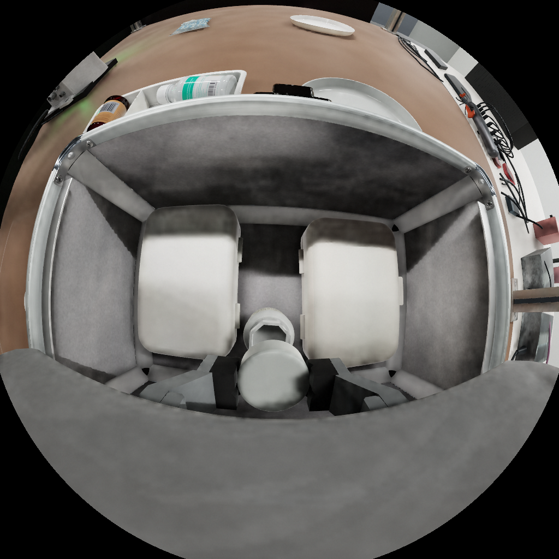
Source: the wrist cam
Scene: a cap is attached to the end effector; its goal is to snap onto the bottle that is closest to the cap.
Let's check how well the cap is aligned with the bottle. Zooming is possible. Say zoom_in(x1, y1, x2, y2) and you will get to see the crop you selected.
zoom_in(250, 290, 370, 410)
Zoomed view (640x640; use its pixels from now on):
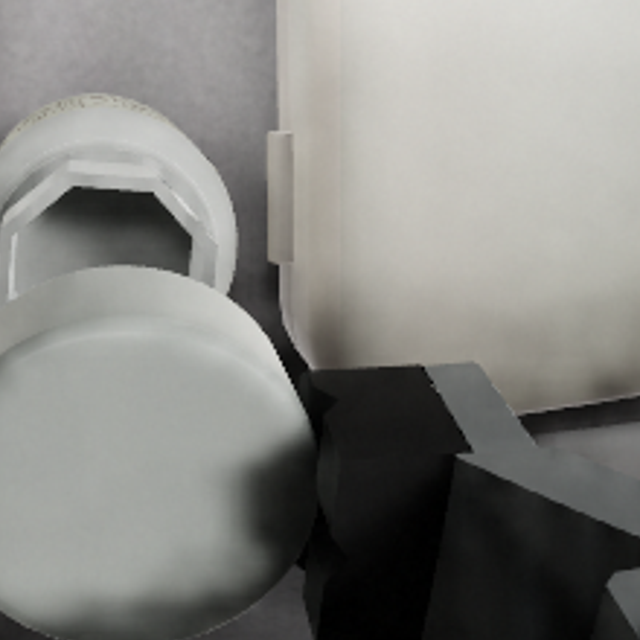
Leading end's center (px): x=120, y=424
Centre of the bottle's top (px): x=105, y=282
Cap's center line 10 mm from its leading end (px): x=125, y=476
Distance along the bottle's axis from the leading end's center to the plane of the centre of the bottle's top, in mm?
Hard to tell when looking along the axis: probably 10 to 22 mm. A look from the side would help.
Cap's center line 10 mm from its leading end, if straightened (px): x=126, y=468
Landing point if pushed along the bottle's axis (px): x=112, y=355
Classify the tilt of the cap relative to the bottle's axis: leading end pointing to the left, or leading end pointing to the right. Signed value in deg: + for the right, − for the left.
1
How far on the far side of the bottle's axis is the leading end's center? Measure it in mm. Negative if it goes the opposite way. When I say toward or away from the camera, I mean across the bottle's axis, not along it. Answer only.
8
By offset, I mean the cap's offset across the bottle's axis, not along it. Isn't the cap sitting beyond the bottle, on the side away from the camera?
Yes
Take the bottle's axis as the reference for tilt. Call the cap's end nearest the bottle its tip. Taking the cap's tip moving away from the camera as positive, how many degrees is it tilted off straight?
-4°
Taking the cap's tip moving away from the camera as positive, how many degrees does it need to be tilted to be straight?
4°
